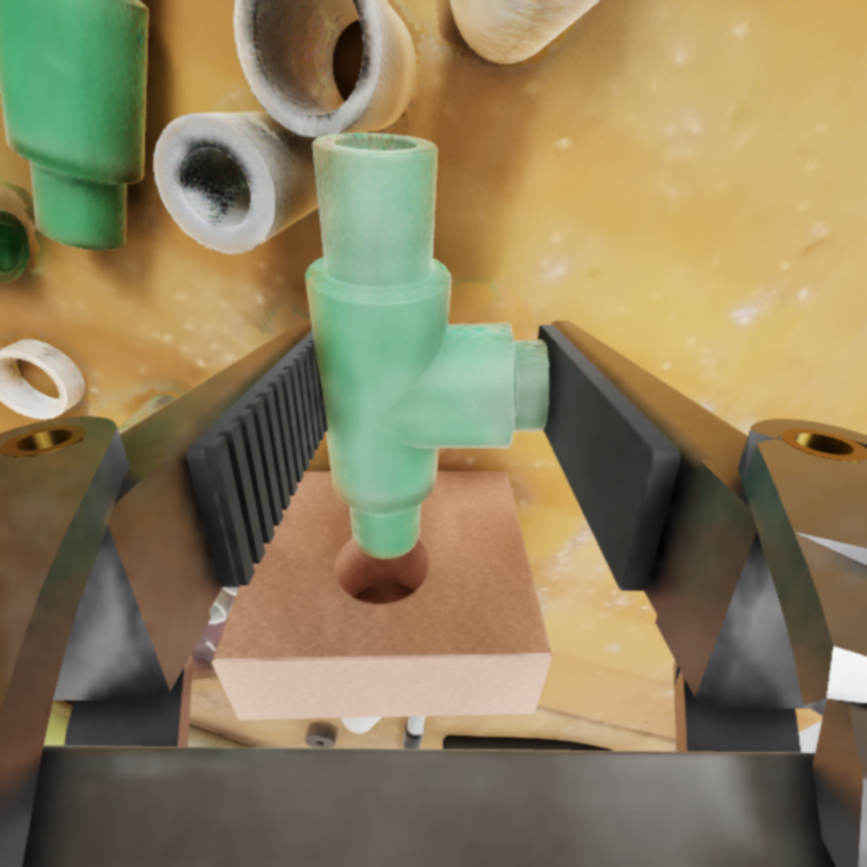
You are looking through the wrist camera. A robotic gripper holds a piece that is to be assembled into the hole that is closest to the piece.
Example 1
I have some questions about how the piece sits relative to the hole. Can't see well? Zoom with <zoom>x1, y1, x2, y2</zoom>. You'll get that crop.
<zoom>90, 210, 580, 700</zoom>
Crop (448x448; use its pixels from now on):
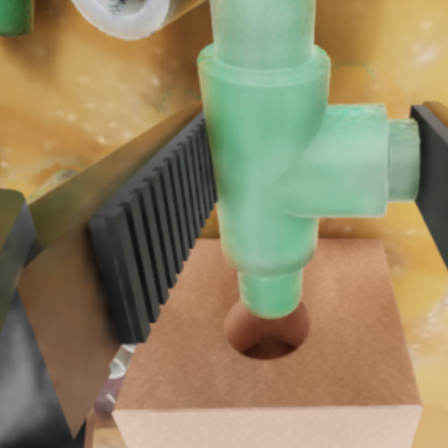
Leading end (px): (271, 294)
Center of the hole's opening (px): (267, 322)
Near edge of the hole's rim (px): (269, 359)
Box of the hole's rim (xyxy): [224, 290, 310, 359]
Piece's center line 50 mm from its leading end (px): (266, 170)
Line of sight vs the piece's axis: 37.5°
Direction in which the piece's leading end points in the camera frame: [-0.04, 0.76, 0.65]
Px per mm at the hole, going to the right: 2.9
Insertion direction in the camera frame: [-0.02, 0.82, 0.58]
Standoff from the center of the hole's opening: 14.1 mm
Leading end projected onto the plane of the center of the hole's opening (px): (272, 322)

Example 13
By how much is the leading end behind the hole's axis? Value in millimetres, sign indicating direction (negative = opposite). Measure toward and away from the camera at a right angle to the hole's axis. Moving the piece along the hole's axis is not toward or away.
-0.3

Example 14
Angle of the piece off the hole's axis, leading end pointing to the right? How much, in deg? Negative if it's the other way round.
-0.3

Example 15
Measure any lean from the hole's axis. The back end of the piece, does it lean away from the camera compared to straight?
No

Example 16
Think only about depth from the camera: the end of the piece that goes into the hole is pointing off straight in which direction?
Away from the camera
